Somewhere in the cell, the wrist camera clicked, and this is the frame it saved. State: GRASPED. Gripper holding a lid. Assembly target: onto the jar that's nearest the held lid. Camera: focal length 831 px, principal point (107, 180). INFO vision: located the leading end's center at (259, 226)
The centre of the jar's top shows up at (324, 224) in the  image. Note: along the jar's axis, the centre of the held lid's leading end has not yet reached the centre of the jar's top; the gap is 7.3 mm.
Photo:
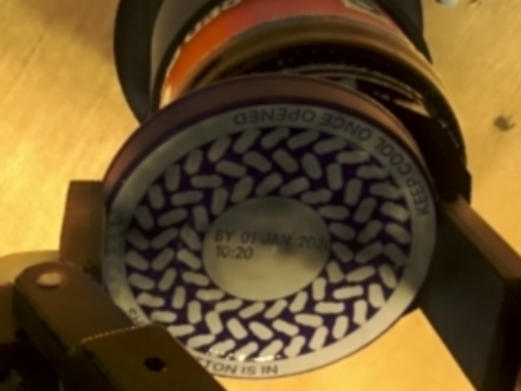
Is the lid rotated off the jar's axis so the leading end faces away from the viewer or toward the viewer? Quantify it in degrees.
toward, 6 degrees

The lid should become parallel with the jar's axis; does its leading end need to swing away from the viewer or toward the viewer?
away

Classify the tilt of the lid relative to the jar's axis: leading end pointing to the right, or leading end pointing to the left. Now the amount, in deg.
left, 3 degrees

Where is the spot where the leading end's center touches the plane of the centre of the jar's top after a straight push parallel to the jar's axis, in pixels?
(256, 209)

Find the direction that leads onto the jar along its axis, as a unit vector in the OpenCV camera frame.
[0.09, -0.43, 0.90]

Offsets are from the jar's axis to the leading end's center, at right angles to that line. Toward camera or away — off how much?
7 mm toward the camera.

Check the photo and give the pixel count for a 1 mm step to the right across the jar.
5.0

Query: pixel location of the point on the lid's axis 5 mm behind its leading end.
(263, 240)
